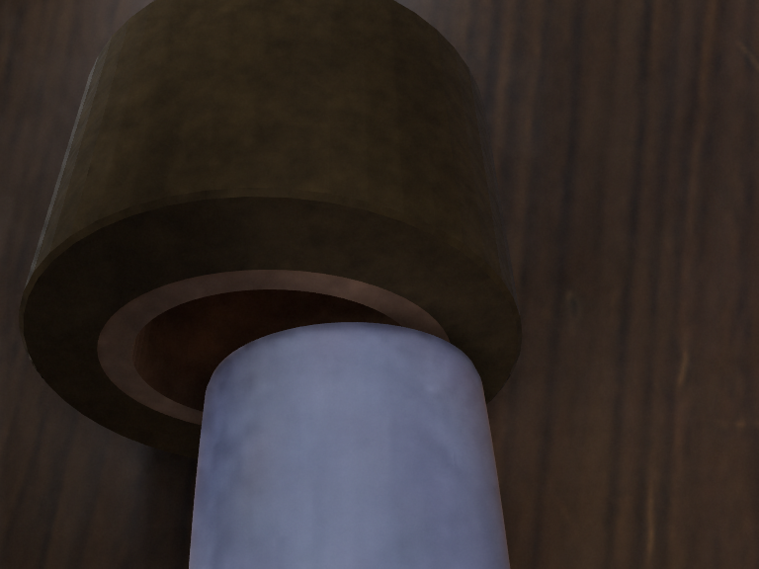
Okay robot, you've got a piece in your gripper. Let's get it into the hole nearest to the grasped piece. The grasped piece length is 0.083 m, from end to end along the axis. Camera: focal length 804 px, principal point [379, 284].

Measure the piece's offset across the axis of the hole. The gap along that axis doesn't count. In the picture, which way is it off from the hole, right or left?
right
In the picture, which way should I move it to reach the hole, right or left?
left
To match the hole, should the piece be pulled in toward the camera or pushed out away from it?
Pulled in
